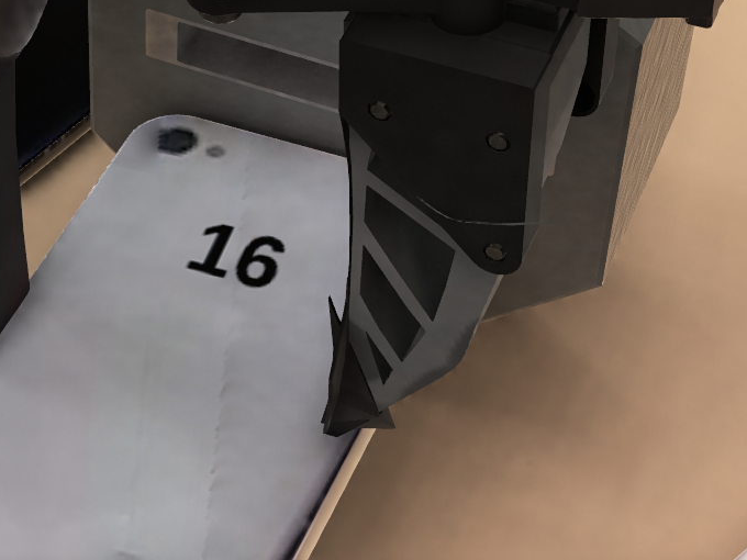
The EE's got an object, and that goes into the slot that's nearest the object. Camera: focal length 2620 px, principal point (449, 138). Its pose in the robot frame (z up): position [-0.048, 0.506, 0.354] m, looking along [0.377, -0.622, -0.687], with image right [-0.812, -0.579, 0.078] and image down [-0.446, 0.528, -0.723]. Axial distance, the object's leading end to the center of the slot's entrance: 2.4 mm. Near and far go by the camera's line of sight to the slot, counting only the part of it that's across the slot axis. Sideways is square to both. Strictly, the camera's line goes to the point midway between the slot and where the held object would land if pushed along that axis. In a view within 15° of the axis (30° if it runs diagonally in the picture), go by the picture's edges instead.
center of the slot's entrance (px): (347, 92)
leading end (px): (314, 164)
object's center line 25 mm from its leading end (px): (255, 264)
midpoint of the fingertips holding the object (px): (172, 400)
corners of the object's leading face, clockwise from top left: (172, 108), (461, 187), (459, 222), (174, 143)
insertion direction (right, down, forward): [0.33, -0.63, 0.70]
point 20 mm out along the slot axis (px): (302, 171)
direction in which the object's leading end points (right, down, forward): [0.34, -0.62, 0.71]
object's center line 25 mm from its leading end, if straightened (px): (256, 265)
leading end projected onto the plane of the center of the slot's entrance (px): (320, 155)
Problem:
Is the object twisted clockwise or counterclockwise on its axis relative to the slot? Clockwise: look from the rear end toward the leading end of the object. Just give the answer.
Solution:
counterclockwise
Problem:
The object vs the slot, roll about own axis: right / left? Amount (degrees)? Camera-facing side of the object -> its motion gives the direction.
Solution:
3° left
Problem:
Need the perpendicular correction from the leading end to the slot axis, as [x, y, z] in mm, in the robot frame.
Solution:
[-3.9, -1.1, 15.8]
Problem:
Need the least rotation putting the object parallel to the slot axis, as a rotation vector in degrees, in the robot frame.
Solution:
[0, 0, 1]
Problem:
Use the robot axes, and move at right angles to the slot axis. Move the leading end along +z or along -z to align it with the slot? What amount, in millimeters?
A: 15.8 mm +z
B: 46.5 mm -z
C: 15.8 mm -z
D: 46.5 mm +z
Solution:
A
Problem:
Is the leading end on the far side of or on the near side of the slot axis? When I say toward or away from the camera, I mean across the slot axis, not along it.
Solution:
far side
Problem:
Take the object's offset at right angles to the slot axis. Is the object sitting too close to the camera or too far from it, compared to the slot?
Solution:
Too far
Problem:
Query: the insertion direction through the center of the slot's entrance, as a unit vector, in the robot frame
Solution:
[0.28, -0.96, 0.00]
